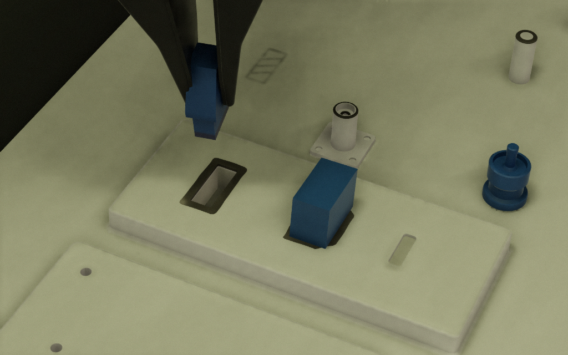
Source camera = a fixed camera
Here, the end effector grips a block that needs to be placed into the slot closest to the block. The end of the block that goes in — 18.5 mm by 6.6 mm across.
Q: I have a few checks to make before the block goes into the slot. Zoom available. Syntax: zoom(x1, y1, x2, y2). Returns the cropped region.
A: zoom(100, 10, 330, 240)
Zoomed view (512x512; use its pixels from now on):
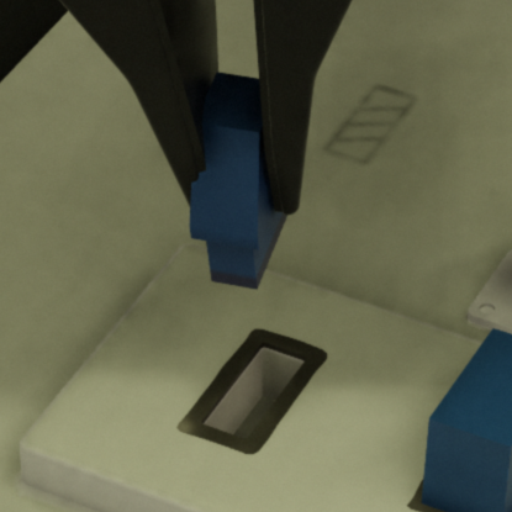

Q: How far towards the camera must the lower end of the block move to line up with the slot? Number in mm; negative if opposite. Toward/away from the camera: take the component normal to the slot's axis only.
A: -0.3
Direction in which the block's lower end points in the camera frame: [0.05, 0.66, 0.75]

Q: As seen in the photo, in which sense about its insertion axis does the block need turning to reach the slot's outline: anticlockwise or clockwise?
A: clockwise
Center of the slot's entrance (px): (254, 389)
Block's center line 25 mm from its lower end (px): (238, 106)
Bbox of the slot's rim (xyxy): [199, 341, 308, 439]

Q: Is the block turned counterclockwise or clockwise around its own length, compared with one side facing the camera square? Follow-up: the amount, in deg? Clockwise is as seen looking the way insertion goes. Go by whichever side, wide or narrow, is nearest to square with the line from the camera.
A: Clockwise, 22°

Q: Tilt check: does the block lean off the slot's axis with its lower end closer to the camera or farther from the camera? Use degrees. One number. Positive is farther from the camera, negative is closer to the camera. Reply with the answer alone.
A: 6
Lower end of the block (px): (254, 237)
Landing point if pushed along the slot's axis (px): (254, 391)
